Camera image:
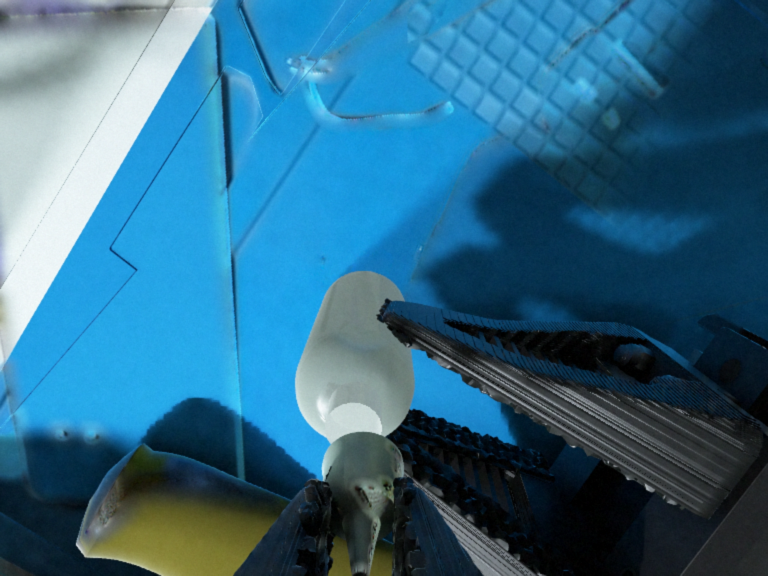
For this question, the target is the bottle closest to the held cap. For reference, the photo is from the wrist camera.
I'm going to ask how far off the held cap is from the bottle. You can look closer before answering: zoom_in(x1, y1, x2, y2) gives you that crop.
zoom_in(190, 276, 490, 576)
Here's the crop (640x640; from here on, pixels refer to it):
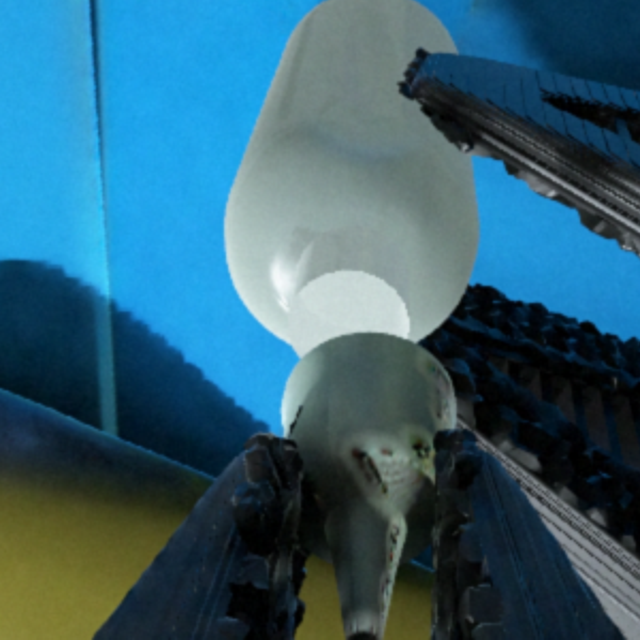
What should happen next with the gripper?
Swing the held cap's tail end 8 degrees toward the viewer, pivoting on its leading end. Shift the held cap 2 mm to the left and 4 mm toward the viewer. Then guide it straight on.
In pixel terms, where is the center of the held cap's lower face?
(369, 402)
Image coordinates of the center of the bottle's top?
(348, 326)
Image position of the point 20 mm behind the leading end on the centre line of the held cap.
(363, 596)
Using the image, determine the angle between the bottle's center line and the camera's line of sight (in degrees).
29 degrees
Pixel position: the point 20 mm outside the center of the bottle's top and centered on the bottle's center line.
(334, 465)
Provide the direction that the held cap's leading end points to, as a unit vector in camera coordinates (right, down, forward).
[-0.01, -0.39, 0.92]
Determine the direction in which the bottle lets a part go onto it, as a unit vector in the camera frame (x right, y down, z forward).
[0.00, -0.26, 0.96]
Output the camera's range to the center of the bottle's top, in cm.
10.9 cm
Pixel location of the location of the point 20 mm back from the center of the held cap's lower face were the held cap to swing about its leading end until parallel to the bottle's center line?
(359, 565)
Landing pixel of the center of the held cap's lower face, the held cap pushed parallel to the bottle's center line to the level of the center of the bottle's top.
(371, 372)
